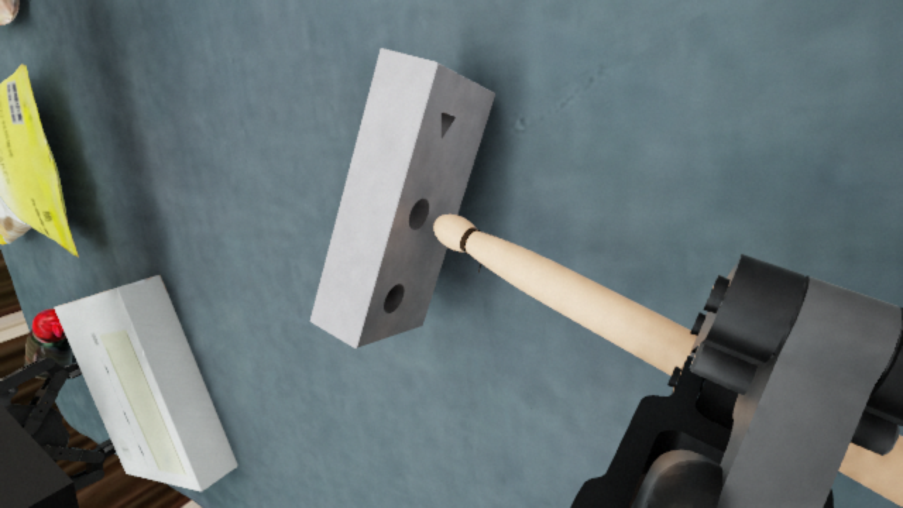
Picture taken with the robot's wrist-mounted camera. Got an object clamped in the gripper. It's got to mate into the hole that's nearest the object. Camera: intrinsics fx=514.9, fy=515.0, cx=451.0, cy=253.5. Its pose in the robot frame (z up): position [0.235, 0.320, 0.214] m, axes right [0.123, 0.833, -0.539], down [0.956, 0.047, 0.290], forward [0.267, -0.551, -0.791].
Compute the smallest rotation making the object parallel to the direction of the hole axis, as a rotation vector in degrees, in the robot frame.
[-10, 4, 0]
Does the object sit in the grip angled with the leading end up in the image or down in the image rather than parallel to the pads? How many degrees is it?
0 degrees
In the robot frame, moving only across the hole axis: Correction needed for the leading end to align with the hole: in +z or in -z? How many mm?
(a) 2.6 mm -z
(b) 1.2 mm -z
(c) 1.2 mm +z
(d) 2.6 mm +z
a
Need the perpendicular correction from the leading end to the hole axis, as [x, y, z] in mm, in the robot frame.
[0.8, -0.3, -2.6]
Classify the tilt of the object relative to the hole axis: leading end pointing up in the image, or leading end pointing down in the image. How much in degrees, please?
up, 4 degrees
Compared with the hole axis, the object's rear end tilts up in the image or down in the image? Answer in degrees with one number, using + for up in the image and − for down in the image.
-4
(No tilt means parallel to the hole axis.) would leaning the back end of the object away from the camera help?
yes
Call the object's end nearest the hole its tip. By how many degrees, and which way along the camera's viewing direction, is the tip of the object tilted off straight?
10° away from the camera
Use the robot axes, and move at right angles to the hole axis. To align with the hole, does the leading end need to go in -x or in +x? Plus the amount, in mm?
+x, 0.8 mm
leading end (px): x=437, y=222
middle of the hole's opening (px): x=419, y=214
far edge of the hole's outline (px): x=426, y=217
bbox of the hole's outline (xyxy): [409, 198, 429, 230]
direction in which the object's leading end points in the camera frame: [-0.71, -0.41, 0.58]
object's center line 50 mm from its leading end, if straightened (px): x=538, y=264
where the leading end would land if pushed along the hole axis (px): x=416, y=213
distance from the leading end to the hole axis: 2.8 mm
